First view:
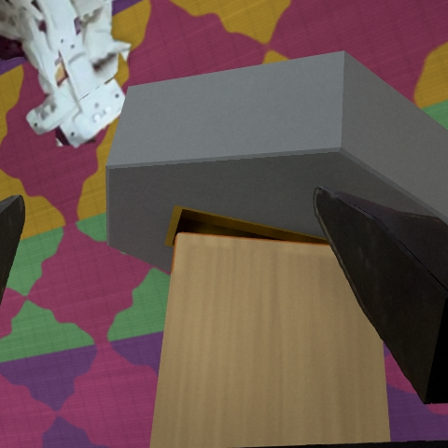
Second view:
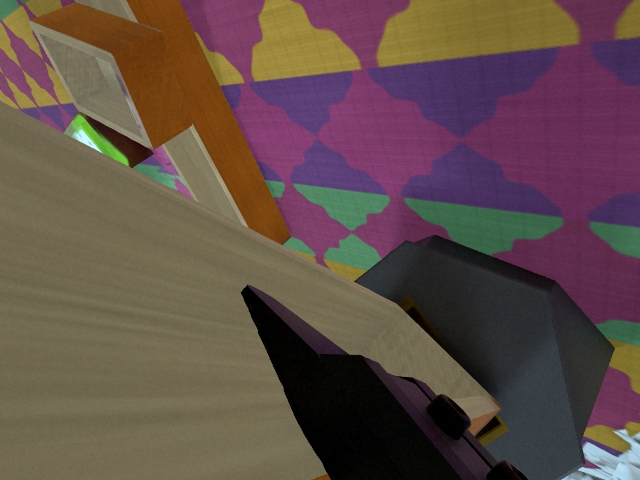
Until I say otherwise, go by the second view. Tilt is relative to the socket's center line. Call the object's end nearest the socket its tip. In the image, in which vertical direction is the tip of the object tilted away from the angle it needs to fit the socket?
Down

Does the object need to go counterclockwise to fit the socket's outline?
No

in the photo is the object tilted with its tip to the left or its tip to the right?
right

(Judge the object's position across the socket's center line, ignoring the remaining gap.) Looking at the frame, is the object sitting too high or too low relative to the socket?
Too high

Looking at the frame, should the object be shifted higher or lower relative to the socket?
Lower

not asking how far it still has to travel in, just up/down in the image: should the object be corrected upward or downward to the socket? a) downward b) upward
a
